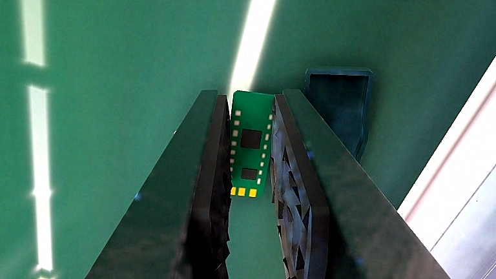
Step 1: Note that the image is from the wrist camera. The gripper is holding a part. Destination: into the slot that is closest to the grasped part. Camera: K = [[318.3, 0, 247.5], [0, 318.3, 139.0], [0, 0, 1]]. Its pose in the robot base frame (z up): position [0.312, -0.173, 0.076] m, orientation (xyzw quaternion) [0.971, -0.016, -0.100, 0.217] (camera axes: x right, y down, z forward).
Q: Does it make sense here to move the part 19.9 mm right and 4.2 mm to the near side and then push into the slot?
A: Not yet. Swing the part's rear end 12 degrees left, pivoting on its leading end. Then make that move, and slide it straight in.
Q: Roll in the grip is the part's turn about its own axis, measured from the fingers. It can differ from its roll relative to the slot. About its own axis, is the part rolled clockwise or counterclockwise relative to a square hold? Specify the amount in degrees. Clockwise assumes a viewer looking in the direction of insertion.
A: clockwise, 8 degrees
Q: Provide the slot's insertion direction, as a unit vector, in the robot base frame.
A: [0.00, 0.00, -1.00]
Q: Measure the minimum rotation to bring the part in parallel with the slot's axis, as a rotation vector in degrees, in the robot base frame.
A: [-2, -12, 0]
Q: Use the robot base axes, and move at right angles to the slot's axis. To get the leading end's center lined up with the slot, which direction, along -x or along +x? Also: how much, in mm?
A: +x, 20.3 mm
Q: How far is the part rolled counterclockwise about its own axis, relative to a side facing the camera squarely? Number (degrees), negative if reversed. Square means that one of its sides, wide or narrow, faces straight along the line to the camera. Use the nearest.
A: -10
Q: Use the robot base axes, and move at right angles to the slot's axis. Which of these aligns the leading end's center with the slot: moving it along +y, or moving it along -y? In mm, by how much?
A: +y, 1.0 mm
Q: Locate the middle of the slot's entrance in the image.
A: [332, 136]
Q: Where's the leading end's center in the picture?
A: [249, 146]
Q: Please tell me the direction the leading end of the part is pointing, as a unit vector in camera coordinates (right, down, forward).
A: [-0.02, -0.46, 0.89]
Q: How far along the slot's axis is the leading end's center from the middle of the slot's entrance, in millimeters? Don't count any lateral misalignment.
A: 4.7 mm
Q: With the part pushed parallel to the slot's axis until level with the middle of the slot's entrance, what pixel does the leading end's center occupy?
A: [252, 138]
